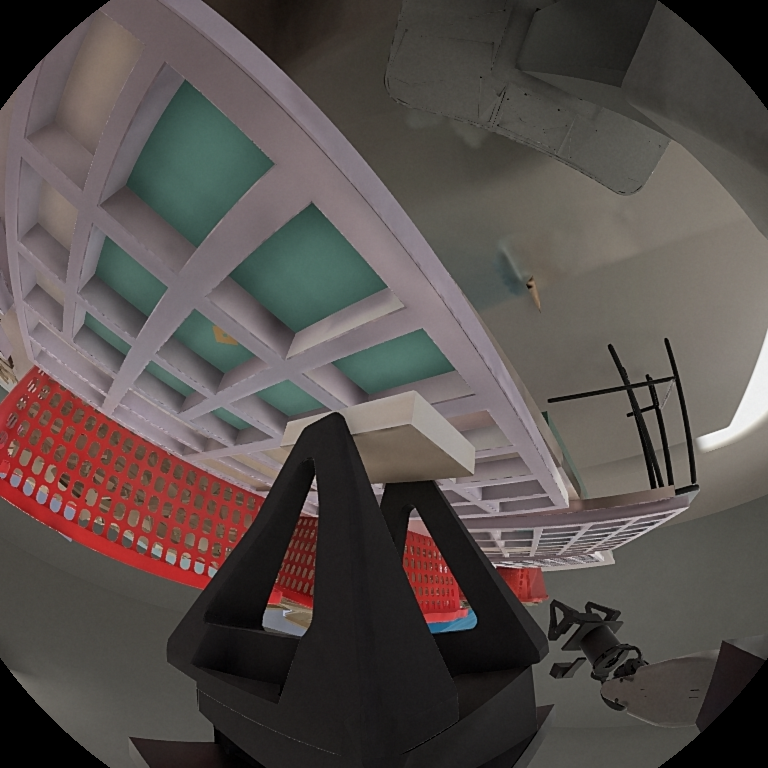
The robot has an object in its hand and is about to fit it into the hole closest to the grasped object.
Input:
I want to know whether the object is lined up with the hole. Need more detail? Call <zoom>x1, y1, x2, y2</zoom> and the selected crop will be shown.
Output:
<zoom>250, 220, 550, 520</zoom>
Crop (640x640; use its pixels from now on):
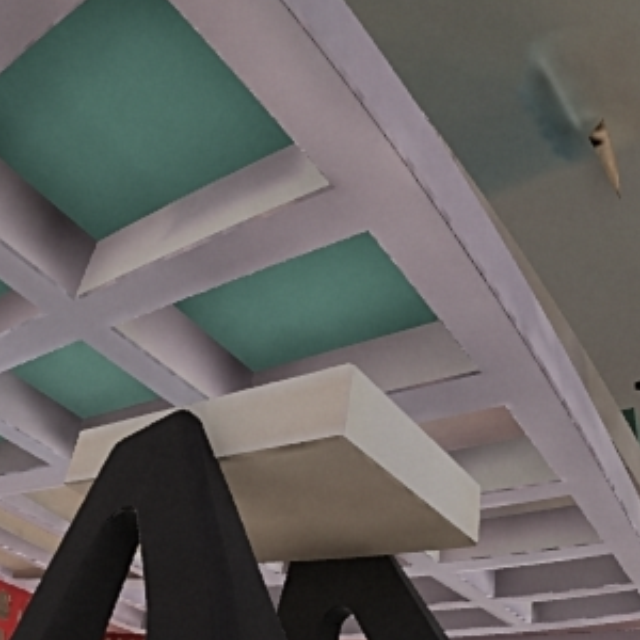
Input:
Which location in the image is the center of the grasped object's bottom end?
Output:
(274, 459)
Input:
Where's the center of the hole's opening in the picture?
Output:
(292, 348)
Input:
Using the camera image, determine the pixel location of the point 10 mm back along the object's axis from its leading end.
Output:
(262, 520)
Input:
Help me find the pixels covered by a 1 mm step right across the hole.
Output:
5.5
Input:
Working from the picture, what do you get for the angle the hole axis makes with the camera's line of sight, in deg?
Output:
56
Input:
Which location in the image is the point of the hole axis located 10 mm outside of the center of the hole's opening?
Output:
(284, 395)
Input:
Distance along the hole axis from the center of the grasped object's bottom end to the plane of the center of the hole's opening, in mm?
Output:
26.3 mm
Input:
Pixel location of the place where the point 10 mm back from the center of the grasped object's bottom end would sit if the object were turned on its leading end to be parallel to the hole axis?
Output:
(263, 520)
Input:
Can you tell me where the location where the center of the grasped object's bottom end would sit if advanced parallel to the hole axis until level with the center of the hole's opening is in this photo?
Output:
(297, 322)
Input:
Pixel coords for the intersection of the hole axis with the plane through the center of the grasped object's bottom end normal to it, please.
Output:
(269, 480)
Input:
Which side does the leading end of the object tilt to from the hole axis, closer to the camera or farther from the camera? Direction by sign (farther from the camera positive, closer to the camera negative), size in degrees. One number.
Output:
-1
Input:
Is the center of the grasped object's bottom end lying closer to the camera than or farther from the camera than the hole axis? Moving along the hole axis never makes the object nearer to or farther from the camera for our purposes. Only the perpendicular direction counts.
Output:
closer
